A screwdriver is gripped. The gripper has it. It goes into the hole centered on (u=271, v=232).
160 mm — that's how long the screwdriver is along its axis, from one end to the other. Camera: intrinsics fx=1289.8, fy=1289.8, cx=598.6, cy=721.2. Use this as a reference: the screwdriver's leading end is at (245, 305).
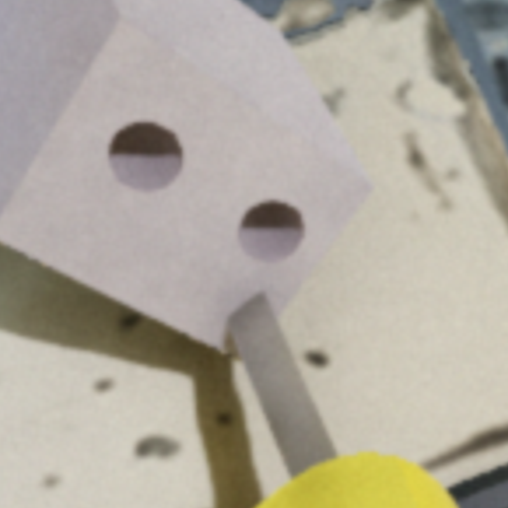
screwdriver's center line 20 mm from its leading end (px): (284, 397)
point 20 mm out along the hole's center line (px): (317, 321)
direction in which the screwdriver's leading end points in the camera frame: [-0.39, -0.74, 0.55]

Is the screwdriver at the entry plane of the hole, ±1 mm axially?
yes
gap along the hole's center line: 0.3 mm
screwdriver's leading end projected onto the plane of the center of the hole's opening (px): (244, 304)
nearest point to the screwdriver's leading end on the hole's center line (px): (272, 233)

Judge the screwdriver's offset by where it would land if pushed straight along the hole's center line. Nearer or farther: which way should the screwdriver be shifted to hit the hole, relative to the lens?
Nearer

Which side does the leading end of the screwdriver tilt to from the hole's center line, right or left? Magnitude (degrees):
right, 1°

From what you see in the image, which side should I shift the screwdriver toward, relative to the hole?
The right

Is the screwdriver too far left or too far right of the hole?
left
